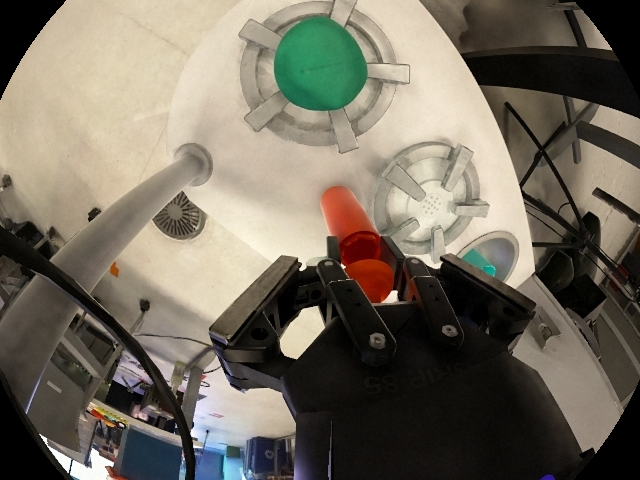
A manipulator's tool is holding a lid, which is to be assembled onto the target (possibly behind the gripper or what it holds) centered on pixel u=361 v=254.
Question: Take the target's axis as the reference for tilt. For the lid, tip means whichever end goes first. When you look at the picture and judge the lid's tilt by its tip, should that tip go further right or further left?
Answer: The tip should go further left.
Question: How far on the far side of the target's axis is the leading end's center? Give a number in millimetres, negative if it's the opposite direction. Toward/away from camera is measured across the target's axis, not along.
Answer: -3
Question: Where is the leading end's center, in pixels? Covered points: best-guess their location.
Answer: (365, 281)
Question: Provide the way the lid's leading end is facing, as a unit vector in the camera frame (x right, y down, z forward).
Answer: [-0.01, -0.56, 0.83]
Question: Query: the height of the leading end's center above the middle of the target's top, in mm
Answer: 29
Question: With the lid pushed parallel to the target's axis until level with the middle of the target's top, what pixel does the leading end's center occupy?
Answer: (356, 252)
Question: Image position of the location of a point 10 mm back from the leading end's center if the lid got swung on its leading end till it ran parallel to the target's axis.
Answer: (368, 293)
